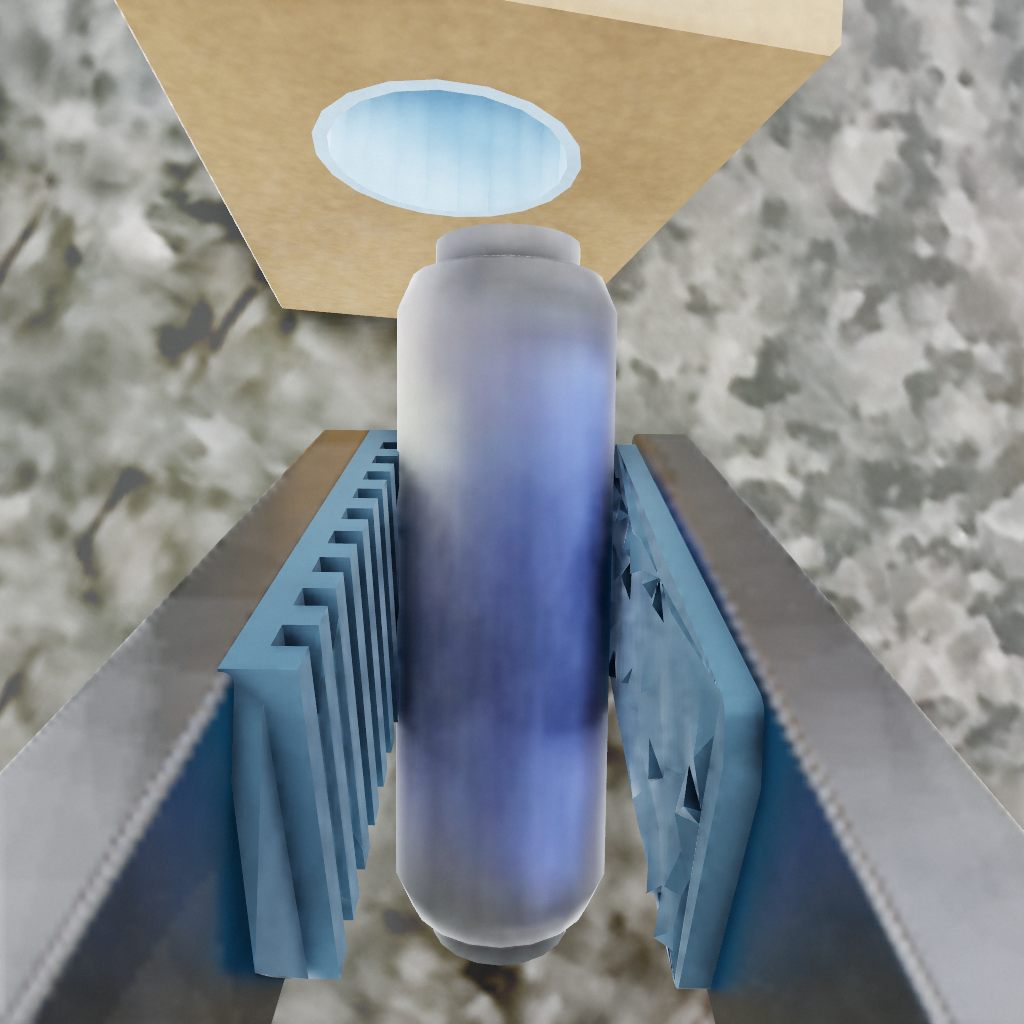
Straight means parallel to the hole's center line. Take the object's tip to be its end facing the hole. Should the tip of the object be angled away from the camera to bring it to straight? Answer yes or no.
yes

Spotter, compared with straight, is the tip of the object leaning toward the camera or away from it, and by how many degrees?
Toward the camera, 3.7°

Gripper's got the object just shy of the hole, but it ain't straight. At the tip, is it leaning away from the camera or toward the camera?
Toward

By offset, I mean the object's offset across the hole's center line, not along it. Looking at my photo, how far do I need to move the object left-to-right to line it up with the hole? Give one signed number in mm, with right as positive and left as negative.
-6 mm

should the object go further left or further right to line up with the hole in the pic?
further left

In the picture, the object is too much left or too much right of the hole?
Too much right

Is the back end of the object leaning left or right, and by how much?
Right, 1.9°

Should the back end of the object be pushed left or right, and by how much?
Left, 1.9°
